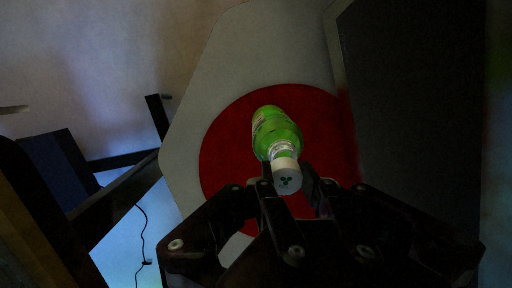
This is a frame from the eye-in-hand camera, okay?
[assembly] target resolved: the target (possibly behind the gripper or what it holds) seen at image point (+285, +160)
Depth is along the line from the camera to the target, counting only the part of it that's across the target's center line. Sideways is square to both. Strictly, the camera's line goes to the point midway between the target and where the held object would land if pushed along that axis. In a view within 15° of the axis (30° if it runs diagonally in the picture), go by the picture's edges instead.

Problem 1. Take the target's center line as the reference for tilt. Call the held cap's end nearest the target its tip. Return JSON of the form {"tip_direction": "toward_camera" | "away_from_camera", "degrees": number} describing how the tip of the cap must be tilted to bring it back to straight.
{"tip_direction": "away_from_camera", "degrees": 9.3}
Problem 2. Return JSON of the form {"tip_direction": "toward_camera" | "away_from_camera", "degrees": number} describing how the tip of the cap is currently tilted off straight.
{"tip_direction": "toward_camera", "degrees": 9.3}
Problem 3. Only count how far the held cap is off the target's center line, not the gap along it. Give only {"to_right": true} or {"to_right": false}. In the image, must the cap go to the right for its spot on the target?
{"to_right": true}
